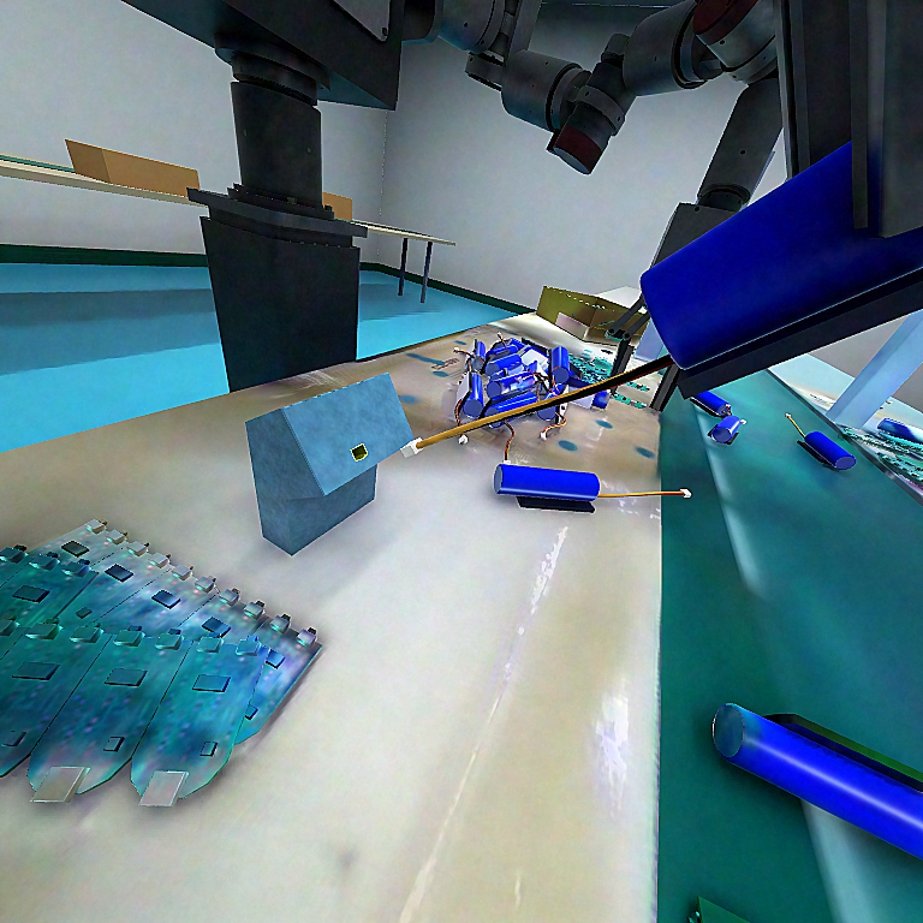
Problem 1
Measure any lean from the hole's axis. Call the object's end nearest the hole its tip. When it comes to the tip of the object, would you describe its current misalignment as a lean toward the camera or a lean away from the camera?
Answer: Away
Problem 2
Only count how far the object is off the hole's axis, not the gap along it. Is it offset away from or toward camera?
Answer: Toward
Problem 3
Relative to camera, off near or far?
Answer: Near
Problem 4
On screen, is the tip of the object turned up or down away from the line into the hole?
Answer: down
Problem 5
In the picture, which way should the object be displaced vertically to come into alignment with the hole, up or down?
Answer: Up
